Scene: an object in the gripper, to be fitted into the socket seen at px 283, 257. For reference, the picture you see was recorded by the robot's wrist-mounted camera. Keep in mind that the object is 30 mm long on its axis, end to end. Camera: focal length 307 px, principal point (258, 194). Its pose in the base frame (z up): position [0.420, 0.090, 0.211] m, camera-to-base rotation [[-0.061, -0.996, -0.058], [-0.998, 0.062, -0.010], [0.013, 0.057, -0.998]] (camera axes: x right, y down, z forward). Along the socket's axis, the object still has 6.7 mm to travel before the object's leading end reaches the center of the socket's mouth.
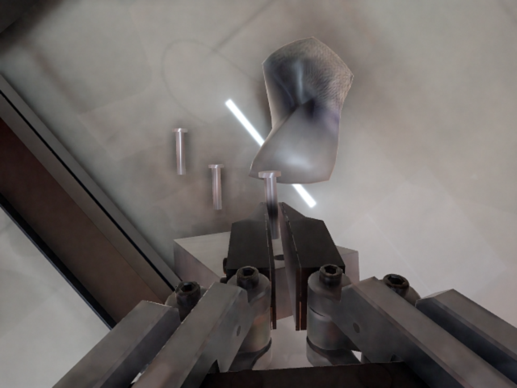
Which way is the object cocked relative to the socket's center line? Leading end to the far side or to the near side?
far side
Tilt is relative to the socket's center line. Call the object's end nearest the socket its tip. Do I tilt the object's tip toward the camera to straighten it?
Yes.
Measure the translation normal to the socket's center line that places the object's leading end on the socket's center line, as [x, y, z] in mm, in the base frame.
[0.0, -3.3, 9.7]
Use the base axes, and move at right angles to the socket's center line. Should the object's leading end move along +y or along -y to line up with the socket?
-y
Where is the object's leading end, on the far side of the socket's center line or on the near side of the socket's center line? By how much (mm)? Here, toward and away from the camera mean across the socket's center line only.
far side, 9.5 mm
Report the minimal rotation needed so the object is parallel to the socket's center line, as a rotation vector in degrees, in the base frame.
[0, 6, -1]
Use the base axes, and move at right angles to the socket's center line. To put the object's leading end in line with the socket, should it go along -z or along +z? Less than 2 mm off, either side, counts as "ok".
+z
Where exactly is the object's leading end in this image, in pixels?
(273, 237)
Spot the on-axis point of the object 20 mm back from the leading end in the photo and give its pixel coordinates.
(271, 194)
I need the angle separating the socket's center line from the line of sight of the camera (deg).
75°
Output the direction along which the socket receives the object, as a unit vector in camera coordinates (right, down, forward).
[0.06, 1.00, 0.06]
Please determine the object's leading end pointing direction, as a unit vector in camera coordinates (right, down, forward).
[0.07, 0.98, 0.16]
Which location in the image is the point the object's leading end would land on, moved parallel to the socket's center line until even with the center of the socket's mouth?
(274, 252)
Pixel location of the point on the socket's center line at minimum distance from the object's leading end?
(283, 241)
